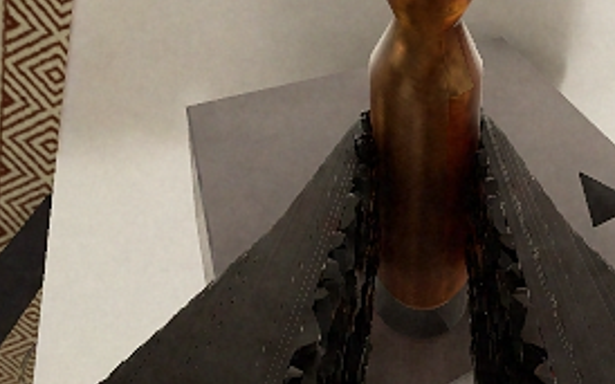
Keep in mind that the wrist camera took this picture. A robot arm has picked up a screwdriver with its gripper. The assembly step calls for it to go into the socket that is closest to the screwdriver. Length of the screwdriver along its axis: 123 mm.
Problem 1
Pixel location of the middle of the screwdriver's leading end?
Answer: (422, 269)
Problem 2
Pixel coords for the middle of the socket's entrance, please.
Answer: (419, 284)
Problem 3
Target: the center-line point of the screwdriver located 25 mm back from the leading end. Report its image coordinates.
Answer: (425, 166)
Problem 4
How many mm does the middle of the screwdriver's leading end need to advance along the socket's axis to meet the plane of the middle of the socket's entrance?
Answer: 4.7 mm
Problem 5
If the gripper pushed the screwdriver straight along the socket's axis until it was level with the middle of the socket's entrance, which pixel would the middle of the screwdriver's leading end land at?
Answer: (419, 286)
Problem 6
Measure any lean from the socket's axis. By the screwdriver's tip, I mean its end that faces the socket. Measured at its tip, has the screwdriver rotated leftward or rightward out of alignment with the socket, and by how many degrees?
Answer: Rightward, 5.3°
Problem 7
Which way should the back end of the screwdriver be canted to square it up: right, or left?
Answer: It should be canted right.
